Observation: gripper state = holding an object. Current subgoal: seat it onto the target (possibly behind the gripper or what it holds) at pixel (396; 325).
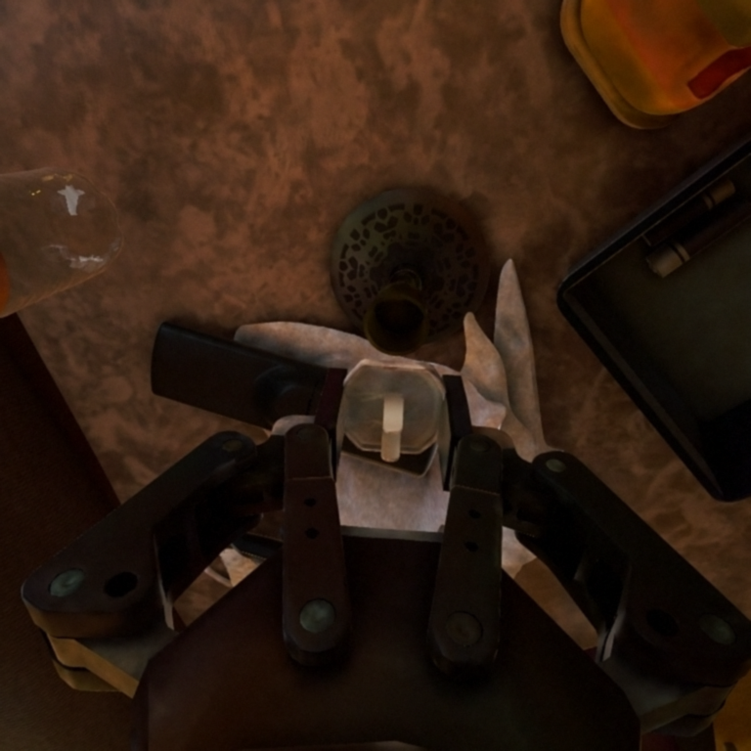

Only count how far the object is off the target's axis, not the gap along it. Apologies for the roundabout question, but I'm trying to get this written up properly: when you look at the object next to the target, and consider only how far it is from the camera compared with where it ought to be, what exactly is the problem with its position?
It's too far from the camera
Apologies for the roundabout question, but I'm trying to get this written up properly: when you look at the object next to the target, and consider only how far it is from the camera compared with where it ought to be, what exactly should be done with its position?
Move it closer to the camera
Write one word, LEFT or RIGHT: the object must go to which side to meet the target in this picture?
LEFT
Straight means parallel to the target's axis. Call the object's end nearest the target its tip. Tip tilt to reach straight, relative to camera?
12° away from the camera.
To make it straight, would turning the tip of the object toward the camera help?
No
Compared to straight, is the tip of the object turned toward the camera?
Yes
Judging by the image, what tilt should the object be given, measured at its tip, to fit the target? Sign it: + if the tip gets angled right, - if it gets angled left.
5°
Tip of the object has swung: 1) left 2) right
1
